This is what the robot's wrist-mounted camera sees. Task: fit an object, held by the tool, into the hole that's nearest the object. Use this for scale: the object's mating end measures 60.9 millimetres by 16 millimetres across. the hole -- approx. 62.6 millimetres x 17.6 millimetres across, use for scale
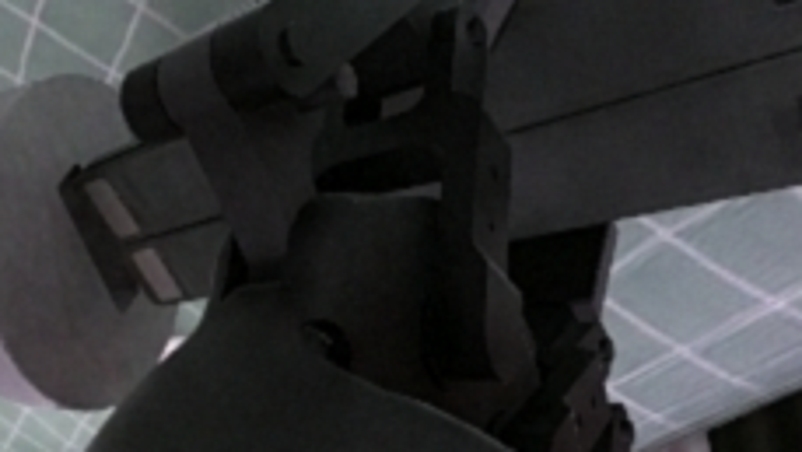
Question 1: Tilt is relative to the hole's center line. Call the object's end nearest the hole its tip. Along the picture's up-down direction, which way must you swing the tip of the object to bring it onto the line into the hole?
Upward

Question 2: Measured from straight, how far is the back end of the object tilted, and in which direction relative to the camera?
9°, toward the camera

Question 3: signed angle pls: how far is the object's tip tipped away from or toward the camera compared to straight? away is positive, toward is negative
+9°

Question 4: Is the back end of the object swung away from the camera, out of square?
No
